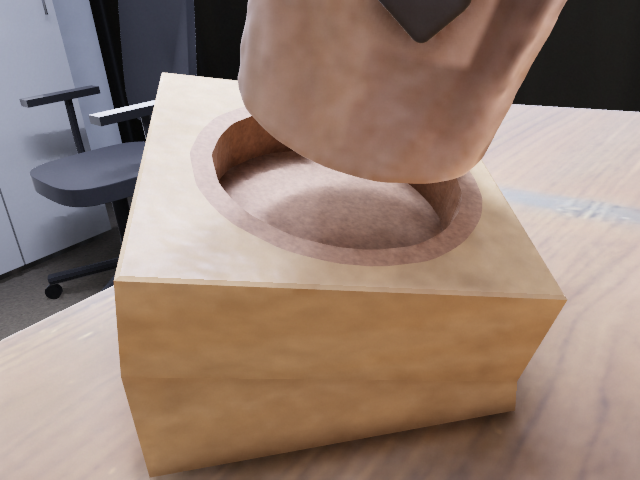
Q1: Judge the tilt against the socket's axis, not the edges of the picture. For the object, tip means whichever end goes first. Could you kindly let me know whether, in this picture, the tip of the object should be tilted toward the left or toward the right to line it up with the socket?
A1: The tip should be tilted toward the right.

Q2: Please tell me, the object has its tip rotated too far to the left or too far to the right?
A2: Too far to the left.

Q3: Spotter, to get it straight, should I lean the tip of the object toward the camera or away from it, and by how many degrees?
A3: Toward the camera, 3°

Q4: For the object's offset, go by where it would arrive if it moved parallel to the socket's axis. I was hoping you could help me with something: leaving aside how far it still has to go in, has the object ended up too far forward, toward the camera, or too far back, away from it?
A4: back

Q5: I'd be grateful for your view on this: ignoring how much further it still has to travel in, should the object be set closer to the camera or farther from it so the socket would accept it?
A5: closer

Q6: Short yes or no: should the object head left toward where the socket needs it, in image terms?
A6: Yes
